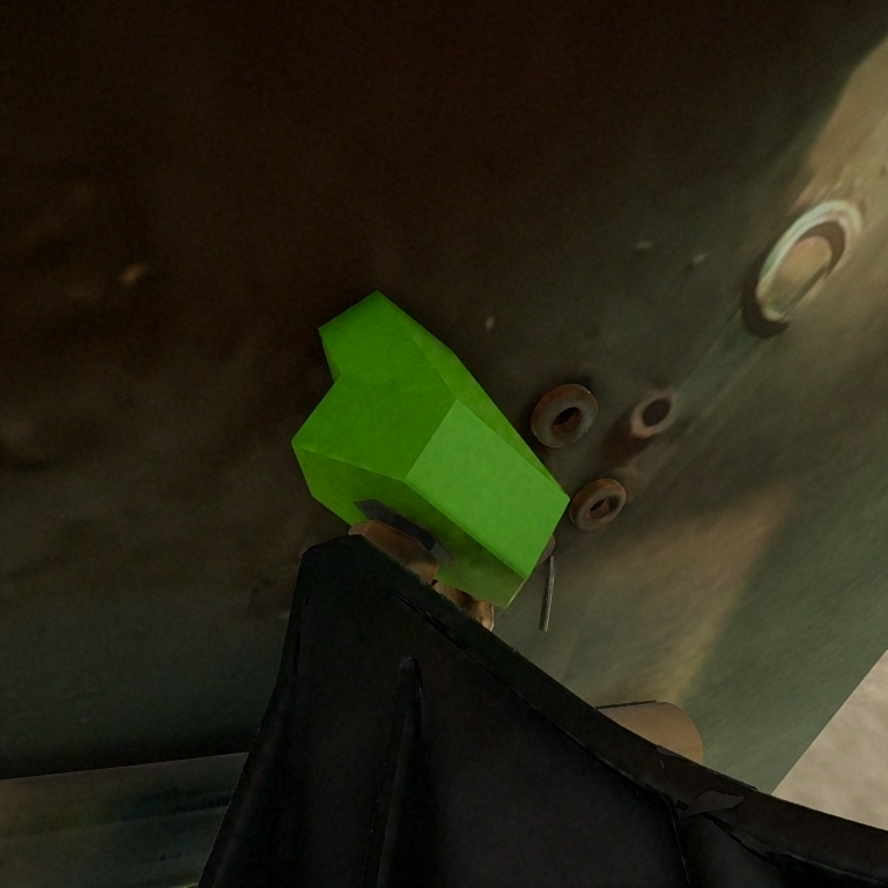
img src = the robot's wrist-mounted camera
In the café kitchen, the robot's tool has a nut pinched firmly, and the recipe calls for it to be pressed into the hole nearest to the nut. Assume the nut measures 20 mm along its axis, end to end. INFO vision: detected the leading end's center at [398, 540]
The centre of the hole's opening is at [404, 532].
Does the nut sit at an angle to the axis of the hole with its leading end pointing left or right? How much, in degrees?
Left, 4°

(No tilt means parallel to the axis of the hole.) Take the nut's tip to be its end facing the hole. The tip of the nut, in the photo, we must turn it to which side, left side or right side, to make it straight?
right

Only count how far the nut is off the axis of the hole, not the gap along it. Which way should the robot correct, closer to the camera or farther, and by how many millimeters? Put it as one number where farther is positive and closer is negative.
+1.9 mm

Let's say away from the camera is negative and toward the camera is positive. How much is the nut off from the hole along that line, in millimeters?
+1.9 mm
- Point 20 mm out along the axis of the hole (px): [349, 619]
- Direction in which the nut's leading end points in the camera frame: [0.43, -0.82, 0.38]
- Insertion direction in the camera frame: [0.50, -0.78, 0.37]
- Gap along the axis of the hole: 2.5 mm
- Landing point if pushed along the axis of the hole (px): [404, 529]
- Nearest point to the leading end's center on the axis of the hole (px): [398, 542]
